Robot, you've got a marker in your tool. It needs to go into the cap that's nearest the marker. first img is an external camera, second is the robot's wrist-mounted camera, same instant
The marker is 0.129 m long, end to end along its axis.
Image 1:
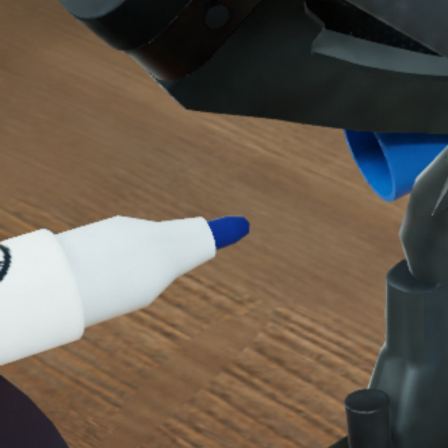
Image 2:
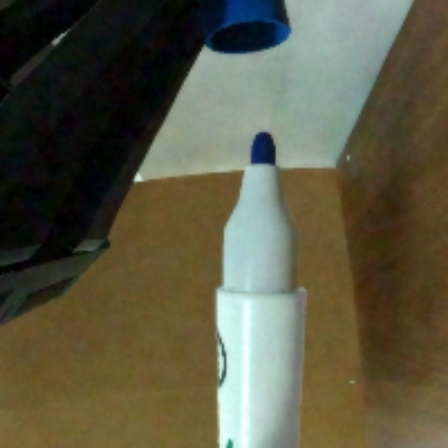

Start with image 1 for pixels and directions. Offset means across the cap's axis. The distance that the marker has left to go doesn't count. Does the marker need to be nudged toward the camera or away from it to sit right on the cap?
Away from it
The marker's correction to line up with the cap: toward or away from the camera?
Away
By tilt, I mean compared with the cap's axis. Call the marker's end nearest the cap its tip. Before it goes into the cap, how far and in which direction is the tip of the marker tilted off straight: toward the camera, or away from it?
5° away from the camera
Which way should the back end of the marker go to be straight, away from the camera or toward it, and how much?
Away from the camera, 5 degrees.
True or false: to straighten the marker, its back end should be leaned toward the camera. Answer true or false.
false
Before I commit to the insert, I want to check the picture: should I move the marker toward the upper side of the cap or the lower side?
Move it toward the upper side in the picture.
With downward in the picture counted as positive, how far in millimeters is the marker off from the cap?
+1.8 mm
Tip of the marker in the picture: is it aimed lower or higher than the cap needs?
lower
